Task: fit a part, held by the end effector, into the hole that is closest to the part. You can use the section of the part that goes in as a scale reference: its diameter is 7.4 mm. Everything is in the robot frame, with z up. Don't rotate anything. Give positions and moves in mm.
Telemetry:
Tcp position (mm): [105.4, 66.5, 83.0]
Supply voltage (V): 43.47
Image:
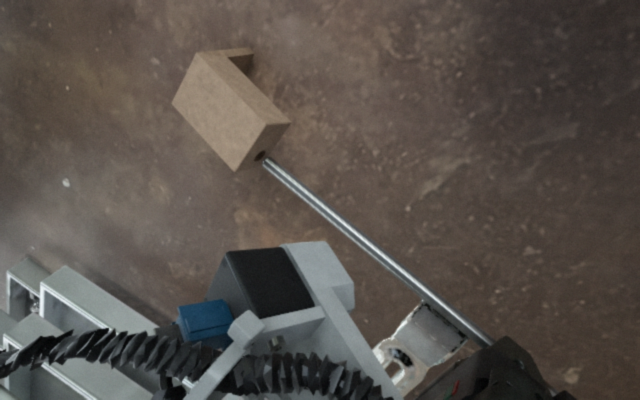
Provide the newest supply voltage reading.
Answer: 43.47 V
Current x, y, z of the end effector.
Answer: [105.4, 66.5, 83.0]
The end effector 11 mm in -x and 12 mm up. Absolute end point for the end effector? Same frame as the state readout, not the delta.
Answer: [94.4, 66.5, 95.0]
